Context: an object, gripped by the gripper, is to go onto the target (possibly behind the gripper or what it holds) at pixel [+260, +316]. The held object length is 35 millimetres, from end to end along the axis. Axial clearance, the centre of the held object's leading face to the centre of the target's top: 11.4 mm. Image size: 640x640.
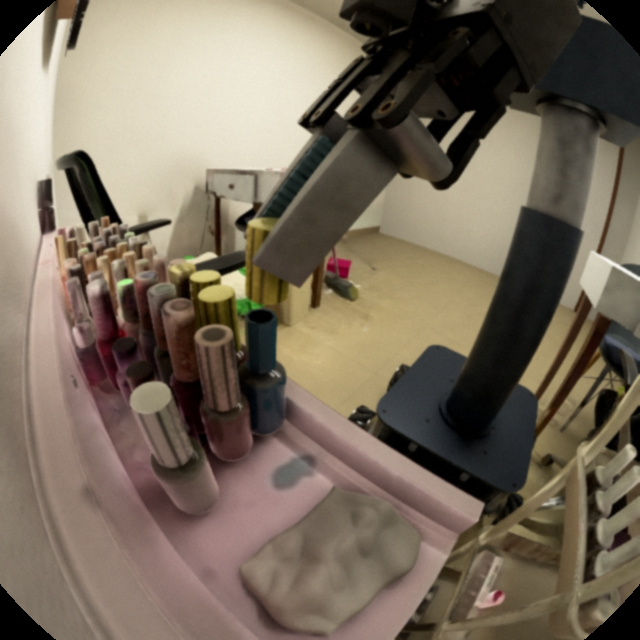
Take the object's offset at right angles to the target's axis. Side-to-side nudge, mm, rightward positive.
-2.9 mm
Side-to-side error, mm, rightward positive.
2.9 mm
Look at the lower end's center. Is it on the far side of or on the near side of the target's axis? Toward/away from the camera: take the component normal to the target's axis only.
far side
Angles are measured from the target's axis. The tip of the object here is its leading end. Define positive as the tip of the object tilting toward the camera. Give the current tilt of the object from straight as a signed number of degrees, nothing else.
-4
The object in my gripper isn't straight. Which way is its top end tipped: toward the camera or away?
Toward the camera.
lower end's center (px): [266, 293]
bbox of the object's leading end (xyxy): [245, 283, 288, 305]
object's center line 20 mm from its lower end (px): [269, 255]
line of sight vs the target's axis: 59°
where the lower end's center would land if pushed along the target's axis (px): [266, 314]
